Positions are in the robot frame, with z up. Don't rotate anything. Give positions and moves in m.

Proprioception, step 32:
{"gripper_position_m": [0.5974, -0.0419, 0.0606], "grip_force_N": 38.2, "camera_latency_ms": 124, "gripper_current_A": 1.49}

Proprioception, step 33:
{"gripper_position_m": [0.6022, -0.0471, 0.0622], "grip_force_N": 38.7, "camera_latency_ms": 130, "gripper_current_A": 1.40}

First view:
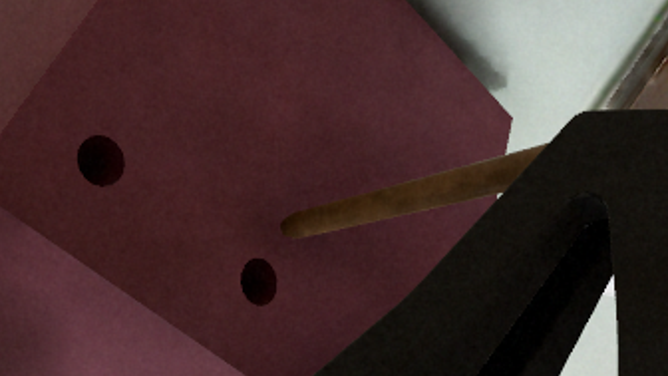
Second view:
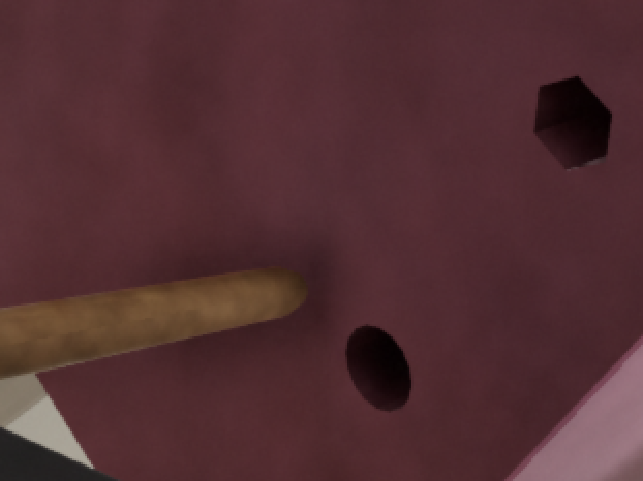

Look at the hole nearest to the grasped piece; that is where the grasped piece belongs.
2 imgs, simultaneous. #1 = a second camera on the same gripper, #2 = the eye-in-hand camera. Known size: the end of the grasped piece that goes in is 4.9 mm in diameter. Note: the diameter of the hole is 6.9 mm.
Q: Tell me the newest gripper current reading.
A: 1.40 A

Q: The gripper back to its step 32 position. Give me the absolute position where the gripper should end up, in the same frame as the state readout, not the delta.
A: [0.5974, -0.0419, 0.0606]

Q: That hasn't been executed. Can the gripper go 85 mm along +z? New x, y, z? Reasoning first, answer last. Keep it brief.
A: Now at [0.6022, -0.0471, 0.0622]
Move by [0.0000, 0.0000, 0.0850]
x: 0.6022 + 0.0000 = 0.6022
y: -0.0471 + 0.0000 = -0.0471
z: 0.0622 + 0.0850 = 0.1472
=> [0.6022, -0.0471, 0.1472]
